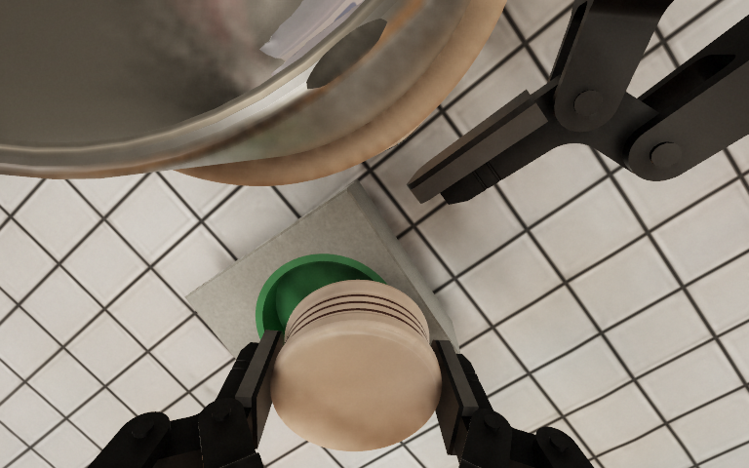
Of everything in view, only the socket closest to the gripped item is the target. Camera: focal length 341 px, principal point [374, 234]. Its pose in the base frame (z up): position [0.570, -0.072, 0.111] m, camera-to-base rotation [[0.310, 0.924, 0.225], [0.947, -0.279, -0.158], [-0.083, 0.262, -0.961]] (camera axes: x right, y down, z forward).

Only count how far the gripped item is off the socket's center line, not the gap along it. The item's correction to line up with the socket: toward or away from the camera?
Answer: Away
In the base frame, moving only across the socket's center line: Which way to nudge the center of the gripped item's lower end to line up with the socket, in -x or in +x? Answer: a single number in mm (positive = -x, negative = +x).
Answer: 4.9
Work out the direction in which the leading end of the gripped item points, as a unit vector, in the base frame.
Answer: [-0.17, -0.07, -0.98]
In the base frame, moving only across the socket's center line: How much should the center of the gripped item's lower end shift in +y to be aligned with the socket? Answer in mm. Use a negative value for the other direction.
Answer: -15.7
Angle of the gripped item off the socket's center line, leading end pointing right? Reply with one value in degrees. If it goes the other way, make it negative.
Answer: -8.9
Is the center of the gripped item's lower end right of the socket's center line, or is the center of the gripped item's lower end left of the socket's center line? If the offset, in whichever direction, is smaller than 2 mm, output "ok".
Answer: Right
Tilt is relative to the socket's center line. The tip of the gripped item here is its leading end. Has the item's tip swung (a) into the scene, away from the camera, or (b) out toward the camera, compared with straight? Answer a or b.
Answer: b
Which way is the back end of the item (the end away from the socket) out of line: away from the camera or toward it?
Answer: Away from the camera
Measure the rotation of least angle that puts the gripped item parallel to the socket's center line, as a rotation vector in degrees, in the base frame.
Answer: [4, -10, 0]
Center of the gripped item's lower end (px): [357, 340]
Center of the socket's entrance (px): [328, 324]
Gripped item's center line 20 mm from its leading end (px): [357, 375]
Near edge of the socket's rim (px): [346, 264]
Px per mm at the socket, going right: 2.0
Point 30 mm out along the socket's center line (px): [312, 362]
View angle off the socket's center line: 32.5°
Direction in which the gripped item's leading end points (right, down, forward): [-0.04, -0.39, 0.92]
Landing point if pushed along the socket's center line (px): [361, 325]
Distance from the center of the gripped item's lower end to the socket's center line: 16.4 mm
